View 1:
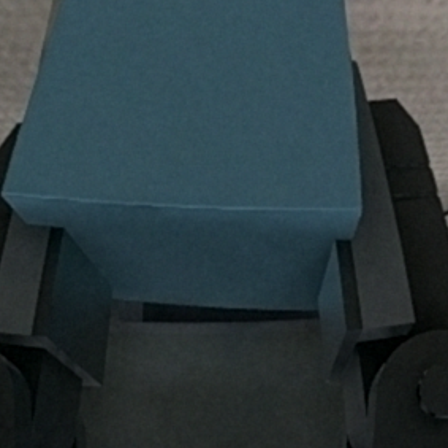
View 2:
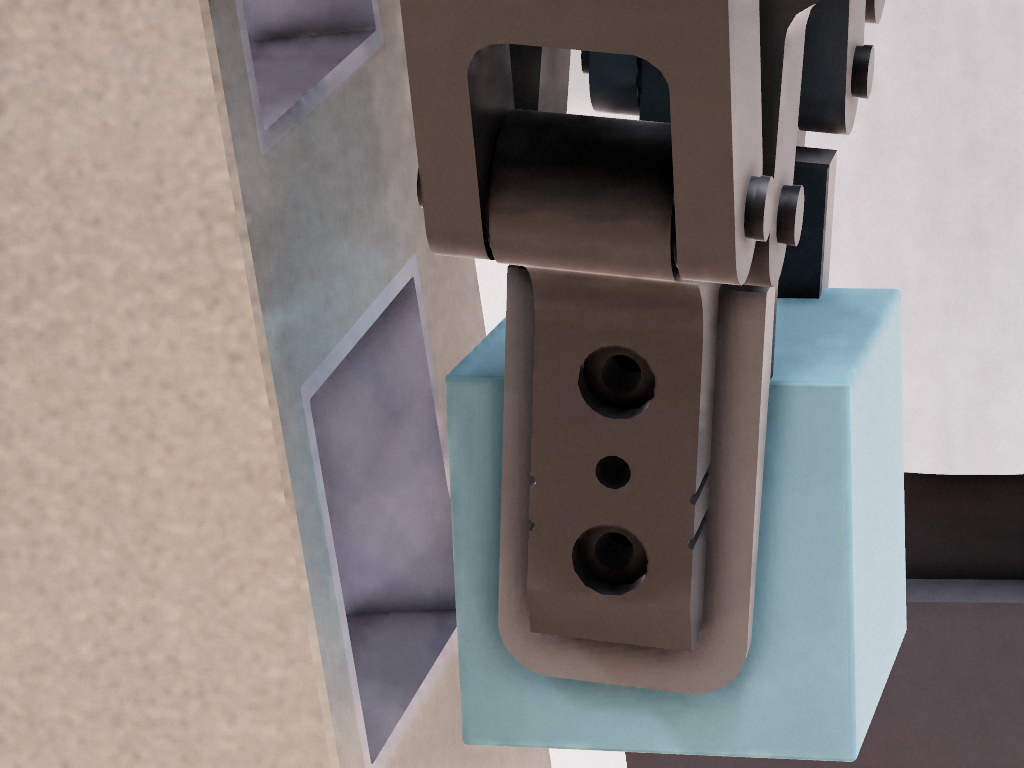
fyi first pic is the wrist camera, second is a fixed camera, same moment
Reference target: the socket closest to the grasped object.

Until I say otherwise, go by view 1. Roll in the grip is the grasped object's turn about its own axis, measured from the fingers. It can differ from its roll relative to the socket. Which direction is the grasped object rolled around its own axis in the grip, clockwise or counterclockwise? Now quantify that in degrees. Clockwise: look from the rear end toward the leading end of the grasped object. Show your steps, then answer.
Across its leading end, its midline runs from [110, 199] to [328, 206]
Square in the fingers, that would run from [109, 208] to [327, 197]
So it's rolled about 5° clockwise
Answer: clockwise, 5 deg

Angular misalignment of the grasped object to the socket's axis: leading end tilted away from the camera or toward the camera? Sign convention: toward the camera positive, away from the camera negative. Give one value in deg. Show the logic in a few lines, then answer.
If it were straight, the grasped object would be seen about 21° from end-on
It's seen about 26° from end-on
Its rear end leans 26 - 21 = 5° away from the camera, so its leading end points toward the camera
Answer: 5

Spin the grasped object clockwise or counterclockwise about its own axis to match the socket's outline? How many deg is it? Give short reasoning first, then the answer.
Across its leading end, its midline runs from [110, 199] to [328, 206]
Matched to the socket, that would run from [109, 206] to [327, 198]
So it's rolled about 4° clockwise
Answer: counterclockwise, 4 deg

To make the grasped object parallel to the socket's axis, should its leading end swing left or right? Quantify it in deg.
right, 1 deg
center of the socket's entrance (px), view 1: [223, 224]
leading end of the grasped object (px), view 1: [217, 204]
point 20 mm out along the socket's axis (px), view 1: [212, 181]
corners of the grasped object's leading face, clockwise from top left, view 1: [127, 114], [325, 117], [328, 310], [92, 296]
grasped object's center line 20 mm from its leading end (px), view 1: [204, 138]
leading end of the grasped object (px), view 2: [499, 505]
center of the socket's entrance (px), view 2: [393, 511]
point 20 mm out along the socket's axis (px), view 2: [601, 500]
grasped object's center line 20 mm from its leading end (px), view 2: [711, 511]
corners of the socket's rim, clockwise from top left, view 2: [414, 274], [467, 609], [371, 766], [309, 399]
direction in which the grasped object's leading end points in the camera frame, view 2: [-0.97, -0.02, 0.23]
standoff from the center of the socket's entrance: 10.2 mm
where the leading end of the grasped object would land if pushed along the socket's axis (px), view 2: [394, 511]
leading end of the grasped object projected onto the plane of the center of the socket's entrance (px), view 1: [221, 224]
